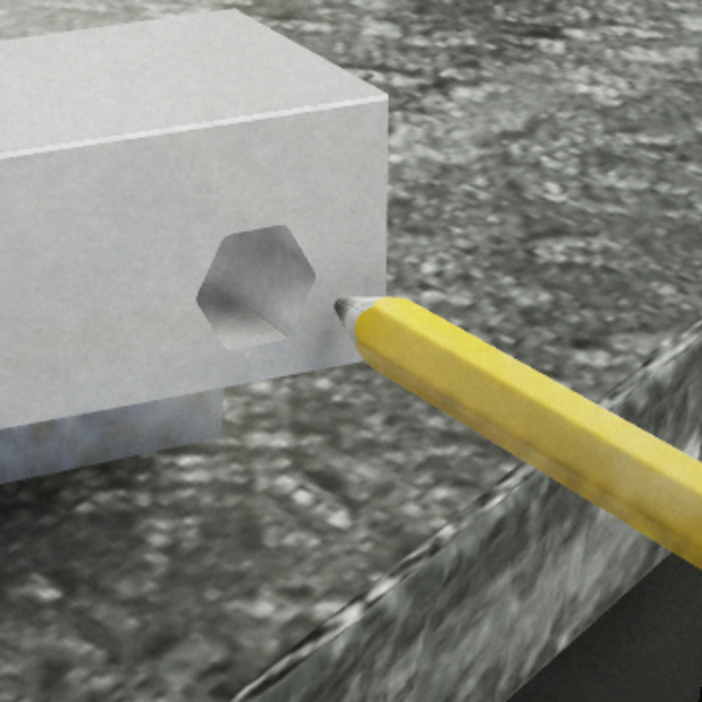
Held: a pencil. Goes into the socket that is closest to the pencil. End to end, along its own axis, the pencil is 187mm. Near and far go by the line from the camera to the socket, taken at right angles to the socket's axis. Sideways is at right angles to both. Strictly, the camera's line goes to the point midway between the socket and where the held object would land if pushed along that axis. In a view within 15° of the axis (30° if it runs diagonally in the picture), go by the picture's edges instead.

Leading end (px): [340, 304]
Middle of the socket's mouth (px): [256, 287]
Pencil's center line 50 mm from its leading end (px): [589, 449]
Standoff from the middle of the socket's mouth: 2 mm
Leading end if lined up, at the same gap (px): [265, 294]
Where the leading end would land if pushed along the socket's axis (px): [331, 298]

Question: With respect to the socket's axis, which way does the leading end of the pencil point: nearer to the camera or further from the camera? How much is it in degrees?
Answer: Further, 4 degrees

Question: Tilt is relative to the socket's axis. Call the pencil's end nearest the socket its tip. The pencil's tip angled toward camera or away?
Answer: away

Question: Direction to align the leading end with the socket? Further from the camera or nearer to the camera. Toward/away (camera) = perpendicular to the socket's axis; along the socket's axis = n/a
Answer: Nearer

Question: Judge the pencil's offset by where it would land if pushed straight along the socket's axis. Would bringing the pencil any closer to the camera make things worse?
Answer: No
